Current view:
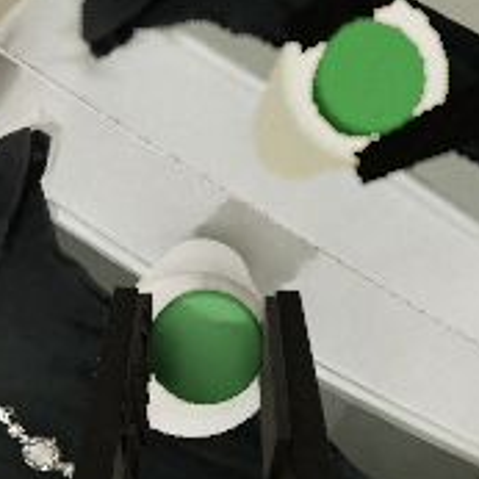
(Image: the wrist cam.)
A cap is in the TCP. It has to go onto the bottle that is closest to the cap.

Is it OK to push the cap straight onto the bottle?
Not yet. Tilt the cap's tail end 6° toward the bottom of the picture, pivoting on its leading end. Move the cap 4.7 mm left and 16.2 mm toward the bottom of the picture. Then push it straight on.

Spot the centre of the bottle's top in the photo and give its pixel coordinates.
(191,370)

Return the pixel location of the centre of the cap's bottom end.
(205,337)

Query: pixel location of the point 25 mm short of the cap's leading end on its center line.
(205,349)

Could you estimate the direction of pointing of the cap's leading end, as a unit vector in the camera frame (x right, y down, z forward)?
[0.03, 0.25, 0.97]

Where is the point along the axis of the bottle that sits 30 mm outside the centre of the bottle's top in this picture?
(189,398)

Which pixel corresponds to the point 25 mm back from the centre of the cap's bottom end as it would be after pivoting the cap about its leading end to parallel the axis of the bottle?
(205,358)

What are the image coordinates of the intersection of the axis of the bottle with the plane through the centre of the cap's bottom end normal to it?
(190,386)

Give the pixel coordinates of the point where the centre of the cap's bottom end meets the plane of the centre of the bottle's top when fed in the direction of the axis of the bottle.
(205,325)
